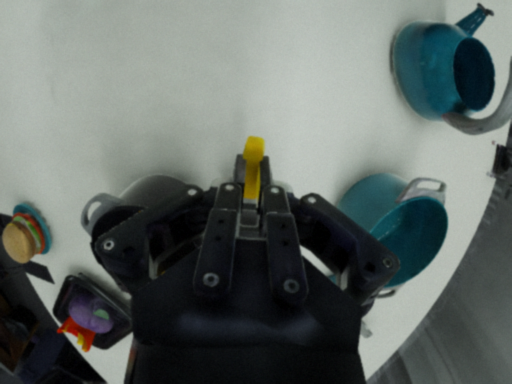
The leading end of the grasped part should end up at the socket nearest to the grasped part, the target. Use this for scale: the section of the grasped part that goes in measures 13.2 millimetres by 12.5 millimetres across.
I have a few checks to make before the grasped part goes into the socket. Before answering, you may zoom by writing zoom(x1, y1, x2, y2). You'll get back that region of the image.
zoom(200, 140, 310, 250)
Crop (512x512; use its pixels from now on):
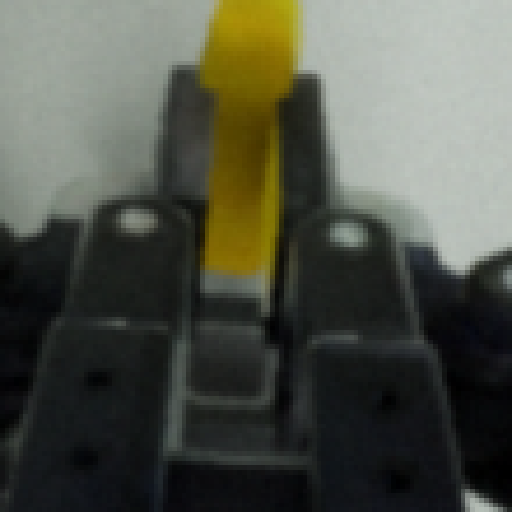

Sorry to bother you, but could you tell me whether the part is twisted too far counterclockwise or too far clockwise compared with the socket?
Clockwise

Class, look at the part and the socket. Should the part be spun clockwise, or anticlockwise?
anticlockwise
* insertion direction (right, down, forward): [-0.07, 0.66, 0.75]
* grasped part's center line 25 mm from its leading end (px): (240, 151)
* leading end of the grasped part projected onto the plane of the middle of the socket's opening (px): (224, 338)

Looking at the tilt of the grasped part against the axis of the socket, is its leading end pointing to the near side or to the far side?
far side

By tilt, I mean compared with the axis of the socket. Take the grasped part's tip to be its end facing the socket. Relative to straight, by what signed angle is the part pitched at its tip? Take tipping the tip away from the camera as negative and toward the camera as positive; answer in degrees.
-2.4°
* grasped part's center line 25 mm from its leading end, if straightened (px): (238, 146)

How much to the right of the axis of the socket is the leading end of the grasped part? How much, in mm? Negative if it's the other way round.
-0.5
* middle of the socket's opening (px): (225, 363)

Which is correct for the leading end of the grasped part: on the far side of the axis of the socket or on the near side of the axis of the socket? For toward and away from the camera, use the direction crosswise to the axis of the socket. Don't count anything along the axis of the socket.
far side

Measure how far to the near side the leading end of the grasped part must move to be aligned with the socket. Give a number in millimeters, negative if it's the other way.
5.7
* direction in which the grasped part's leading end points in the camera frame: [-0.08, 0.62, 0.78]

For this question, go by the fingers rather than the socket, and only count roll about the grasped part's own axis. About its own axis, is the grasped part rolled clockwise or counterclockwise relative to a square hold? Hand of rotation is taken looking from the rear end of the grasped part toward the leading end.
clockwise
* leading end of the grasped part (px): (230, 254)
